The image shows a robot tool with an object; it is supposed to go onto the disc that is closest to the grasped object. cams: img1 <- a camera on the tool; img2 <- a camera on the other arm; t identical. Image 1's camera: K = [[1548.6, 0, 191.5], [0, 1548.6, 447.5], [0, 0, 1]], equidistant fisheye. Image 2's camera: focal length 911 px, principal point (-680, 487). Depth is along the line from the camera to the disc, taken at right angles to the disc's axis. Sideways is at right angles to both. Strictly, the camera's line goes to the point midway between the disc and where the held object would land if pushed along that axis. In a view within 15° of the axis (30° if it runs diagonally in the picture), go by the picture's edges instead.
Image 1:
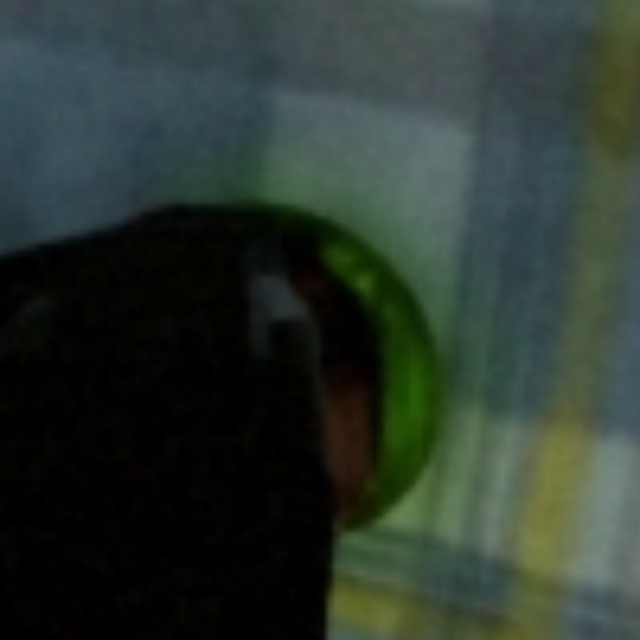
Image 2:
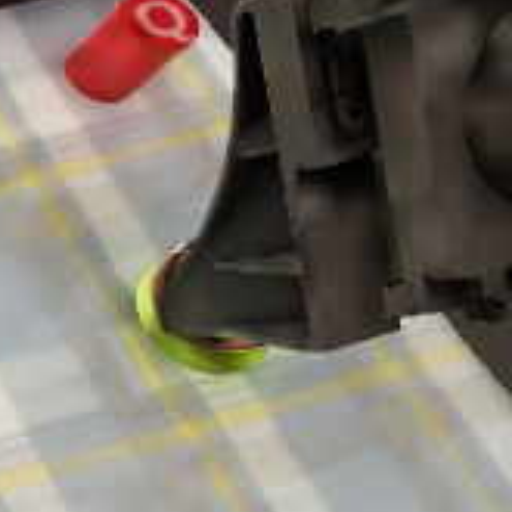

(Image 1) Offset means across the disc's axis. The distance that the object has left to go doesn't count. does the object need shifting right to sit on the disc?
yes
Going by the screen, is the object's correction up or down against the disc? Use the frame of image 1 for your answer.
The correction is down on the screen.
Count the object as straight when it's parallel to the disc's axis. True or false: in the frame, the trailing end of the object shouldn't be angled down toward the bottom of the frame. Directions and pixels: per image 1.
True
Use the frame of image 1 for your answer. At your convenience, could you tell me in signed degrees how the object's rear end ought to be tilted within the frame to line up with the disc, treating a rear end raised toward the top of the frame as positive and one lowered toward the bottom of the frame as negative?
+10°
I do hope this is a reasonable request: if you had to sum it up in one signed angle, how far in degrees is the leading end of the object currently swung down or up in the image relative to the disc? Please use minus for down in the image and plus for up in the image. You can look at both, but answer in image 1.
+10°
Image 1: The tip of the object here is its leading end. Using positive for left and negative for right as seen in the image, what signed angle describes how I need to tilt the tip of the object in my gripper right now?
-4°
